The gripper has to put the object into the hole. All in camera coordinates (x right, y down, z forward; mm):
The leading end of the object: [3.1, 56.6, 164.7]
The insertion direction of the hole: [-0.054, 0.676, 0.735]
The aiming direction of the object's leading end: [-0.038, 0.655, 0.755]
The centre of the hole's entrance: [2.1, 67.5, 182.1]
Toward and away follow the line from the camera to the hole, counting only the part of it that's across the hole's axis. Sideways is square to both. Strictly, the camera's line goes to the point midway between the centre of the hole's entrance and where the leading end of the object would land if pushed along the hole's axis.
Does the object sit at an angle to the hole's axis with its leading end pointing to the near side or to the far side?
Far side
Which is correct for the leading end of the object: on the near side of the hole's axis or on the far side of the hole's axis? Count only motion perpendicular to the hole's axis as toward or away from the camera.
Near side
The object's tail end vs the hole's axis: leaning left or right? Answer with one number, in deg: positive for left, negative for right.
1
